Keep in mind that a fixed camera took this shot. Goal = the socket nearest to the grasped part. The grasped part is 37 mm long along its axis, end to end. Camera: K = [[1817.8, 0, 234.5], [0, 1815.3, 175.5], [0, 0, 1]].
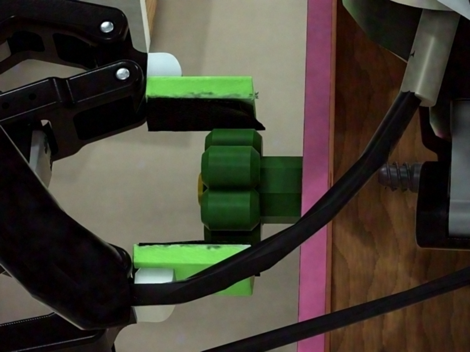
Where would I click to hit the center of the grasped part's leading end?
[378, 174]

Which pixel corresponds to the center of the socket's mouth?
[330, 190]

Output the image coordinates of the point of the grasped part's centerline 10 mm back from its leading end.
[409, 177]

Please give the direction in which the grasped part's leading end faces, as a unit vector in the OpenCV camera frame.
[-0.99, -0.08, 0.12]

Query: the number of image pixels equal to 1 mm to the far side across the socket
0.1

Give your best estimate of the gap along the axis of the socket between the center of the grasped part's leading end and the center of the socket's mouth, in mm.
15.1

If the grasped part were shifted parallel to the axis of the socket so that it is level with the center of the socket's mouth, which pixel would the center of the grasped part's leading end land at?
[331, 174]

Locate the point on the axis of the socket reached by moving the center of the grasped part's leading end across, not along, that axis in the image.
[378, 190]

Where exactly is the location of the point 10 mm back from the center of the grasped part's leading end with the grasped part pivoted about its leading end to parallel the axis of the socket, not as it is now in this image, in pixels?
[409, 175]

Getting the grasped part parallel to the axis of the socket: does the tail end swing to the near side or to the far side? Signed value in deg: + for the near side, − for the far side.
-2

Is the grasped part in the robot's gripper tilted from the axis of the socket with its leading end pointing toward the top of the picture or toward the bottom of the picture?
up

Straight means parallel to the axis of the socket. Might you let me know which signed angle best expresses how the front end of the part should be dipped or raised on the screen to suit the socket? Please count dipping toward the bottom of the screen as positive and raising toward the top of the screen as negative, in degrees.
+4°

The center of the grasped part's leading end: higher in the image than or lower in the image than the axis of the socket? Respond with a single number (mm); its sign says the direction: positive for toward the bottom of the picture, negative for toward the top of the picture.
-4.9
